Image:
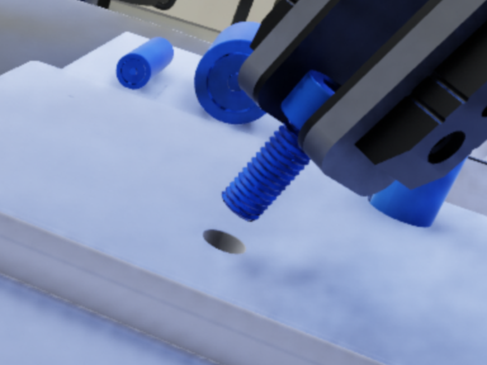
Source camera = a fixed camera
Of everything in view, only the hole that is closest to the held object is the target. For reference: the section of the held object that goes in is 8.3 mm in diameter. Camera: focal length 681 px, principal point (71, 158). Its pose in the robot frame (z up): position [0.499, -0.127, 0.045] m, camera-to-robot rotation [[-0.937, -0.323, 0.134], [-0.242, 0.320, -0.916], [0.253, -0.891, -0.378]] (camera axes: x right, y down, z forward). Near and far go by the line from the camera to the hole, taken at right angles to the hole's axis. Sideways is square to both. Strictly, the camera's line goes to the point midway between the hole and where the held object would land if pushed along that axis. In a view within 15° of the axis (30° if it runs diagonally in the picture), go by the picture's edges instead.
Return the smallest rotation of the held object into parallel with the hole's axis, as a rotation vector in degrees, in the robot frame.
[4, 18, 0]

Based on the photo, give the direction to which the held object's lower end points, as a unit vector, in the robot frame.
[0.31, -0.06, -0.95]

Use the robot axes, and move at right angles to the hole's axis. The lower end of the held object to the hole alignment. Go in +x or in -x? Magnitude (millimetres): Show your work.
Move right ≈ 0.0 mm, along [-0.99, 0.12, 0.00]
Move away from the camera ≈ 6.2 mm, along [-0.12, -0.99, 0.00]
x: 0.0 × -0.99 + 6.2 × -0.12 = -0.7 mm
=> -x, 0.7 mm

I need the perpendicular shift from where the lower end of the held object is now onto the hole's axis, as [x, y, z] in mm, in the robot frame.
[-0.7, -6.1, 0.0]

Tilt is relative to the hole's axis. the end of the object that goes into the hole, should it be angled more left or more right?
right

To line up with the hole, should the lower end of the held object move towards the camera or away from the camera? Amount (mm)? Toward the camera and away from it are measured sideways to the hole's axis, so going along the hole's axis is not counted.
Away, 6.2 mm

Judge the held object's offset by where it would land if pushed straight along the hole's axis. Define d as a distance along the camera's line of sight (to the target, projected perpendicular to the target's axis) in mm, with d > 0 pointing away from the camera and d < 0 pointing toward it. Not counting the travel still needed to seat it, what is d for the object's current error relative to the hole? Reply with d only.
-6.2

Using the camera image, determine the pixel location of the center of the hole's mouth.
(224, 241)

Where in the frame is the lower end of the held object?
(238, 207)

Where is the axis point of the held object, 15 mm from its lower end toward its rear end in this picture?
(290, 149)

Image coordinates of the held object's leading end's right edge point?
(255, 221)

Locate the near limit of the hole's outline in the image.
(220, 249)

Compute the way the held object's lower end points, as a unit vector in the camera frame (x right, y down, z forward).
[-0.51, 0.73, 0.46]

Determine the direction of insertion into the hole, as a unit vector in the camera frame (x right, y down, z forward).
[-0.25, 0.89, 0.38]

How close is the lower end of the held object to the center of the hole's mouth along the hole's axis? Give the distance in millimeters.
10.5 mm

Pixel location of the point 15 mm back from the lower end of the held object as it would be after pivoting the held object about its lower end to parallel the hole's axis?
(266, 136)

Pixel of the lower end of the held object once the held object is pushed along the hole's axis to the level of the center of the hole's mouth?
(219, 253)

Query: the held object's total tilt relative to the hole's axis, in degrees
18 degrees
